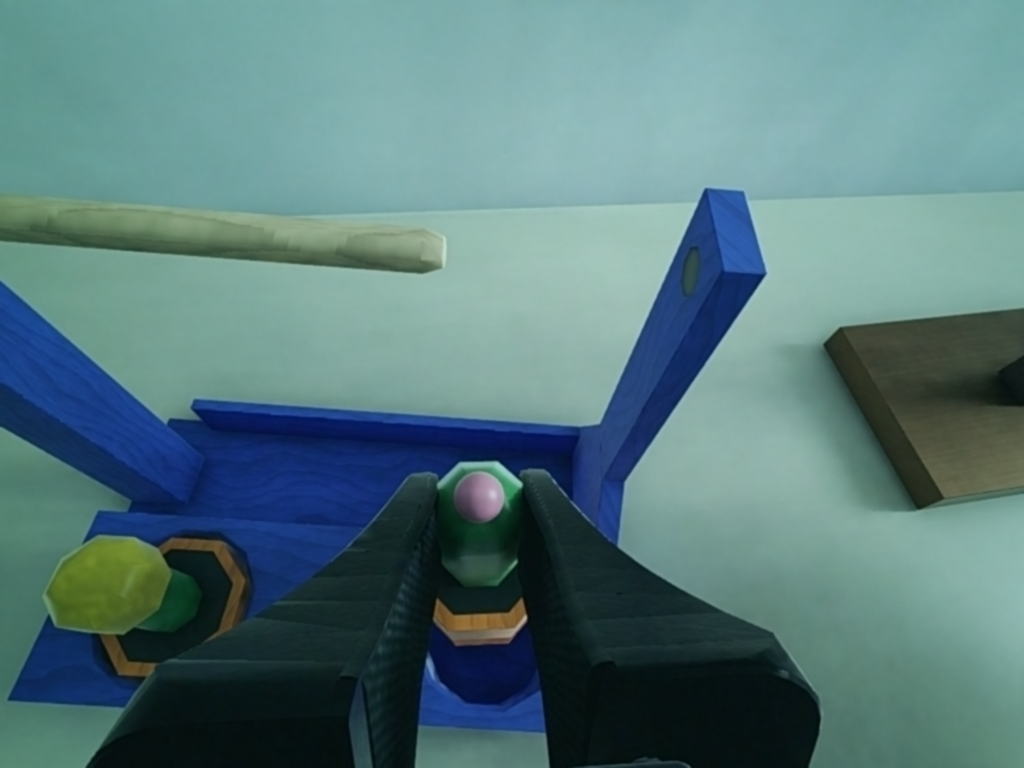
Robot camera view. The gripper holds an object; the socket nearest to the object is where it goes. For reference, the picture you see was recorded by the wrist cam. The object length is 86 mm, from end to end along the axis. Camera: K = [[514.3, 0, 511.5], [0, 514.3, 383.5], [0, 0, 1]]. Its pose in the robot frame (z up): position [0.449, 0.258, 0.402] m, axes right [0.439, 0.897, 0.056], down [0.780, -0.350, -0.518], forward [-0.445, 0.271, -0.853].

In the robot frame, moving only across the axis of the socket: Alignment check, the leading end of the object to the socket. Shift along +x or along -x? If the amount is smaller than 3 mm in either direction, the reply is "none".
+x
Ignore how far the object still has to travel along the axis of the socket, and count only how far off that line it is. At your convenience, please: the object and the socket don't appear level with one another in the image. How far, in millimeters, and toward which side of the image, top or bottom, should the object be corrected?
Toward the bottom, 14.1 mm
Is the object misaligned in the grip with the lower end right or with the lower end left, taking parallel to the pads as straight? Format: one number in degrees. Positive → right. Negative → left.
0
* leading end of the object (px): (481, 577)
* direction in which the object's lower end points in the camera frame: [-0.05, 0.52, 0.85]
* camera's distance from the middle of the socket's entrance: 18.3 cm
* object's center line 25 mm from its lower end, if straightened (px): (481, 560)
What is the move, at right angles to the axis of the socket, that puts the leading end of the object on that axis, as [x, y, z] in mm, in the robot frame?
[14.0, -3.5, 0.0]
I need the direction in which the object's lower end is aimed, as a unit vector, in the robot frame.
[0.00, 0.01, -1.00]
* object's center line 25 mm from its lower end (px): (480, 560)
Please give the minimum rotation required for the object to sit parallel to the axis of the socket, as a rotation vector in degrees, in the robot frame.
[0, 0, 0]
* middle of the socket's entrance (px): (489, 624)
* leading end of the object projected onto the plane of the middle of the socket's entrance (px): (481, 578)
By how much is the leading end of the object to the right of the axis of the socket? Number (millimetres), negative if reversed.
-3.0
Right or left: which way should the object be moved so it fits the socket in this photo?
right
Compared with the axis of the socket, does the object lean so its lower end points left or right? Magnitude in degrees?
1° right
